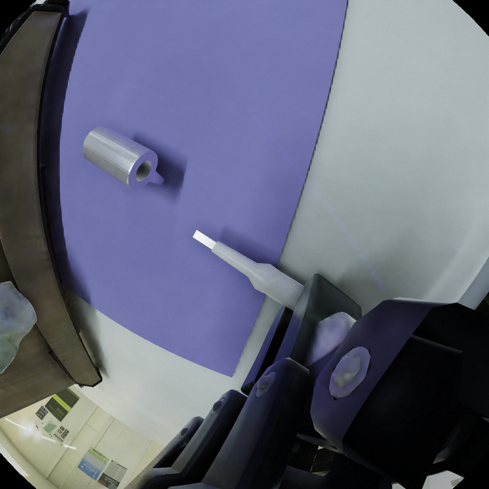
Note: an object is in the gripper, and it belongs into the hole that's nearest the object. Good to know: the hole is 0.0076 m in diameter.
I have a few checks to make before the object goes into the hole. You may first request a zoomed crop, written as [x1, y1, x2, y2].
[90, 150, 270, 330]
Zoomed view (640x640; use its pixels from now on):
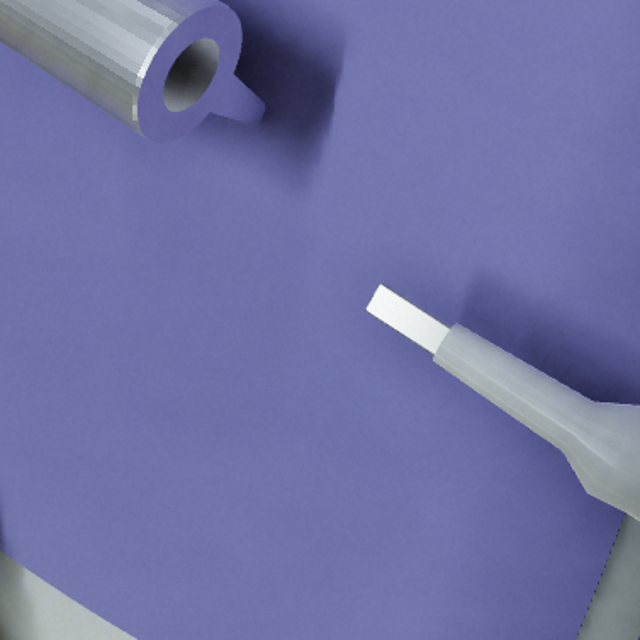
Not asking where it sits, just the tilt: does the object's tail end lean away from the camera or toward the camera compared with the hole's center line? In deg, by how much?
1° toward
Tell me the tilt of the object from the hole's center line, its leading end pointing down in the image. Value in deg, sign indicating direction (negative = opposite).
0
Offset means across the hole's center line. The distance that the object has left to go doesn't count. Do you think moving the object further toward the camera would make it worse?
No
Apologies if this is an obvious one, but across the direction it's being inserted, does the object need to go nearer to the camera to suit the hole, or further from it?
nearer
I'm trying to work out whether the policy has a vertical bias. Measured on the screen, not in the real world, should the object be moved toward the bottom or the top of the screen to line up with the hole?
Top
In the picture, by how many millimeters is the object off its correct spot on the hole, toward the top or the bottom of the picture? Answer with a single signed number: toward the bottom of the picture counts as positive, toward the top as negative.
+8 mm
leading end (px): (373,295)
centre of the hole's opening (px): (191,75)
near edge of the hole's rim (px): (174,61)
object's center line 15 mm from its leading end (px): (512,385)
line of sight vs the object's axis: 76°
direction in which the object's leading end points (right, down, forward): [-0.84, -0.53, 0.02]
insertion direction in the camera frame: [-0.85, -0.53, 0.01]
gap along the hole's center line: 25 mm
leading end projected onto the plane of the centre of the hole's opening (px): (171,163)
